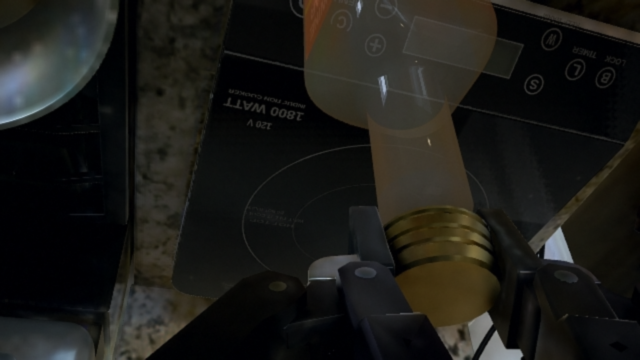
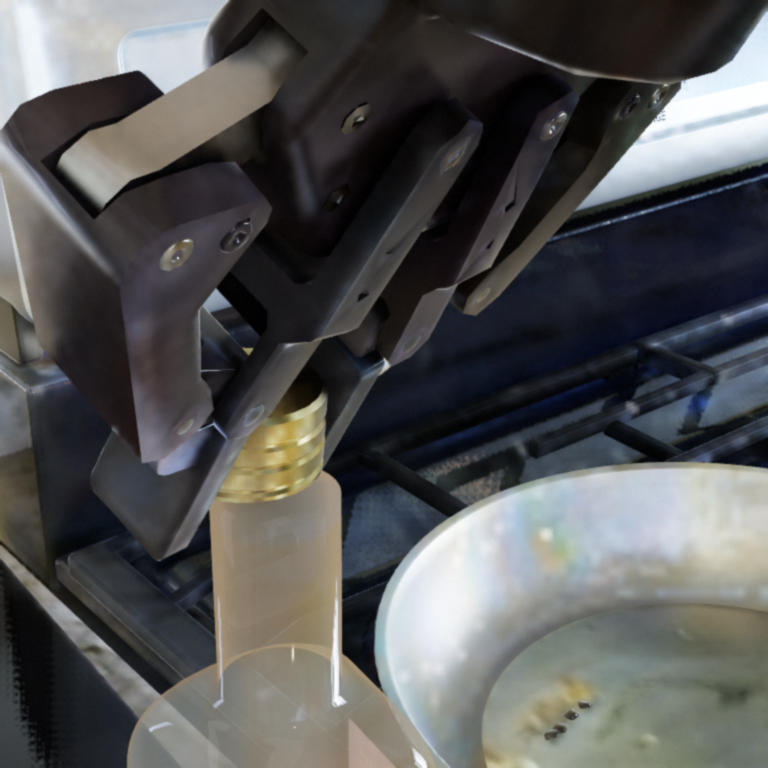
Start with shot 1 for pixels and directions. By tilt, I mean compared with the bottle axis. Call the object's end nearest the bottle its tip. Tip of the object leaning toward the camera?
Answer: No
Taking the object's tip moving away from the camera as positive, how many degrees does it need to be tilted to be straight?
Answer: -4.0°
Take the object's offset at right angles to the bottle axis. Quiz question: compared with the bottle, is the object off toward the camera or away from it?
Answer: Away from it
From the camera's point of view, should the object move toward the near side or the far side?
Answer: Toward the near side.
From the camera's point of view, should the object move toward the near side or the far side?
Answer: Toward the near side.
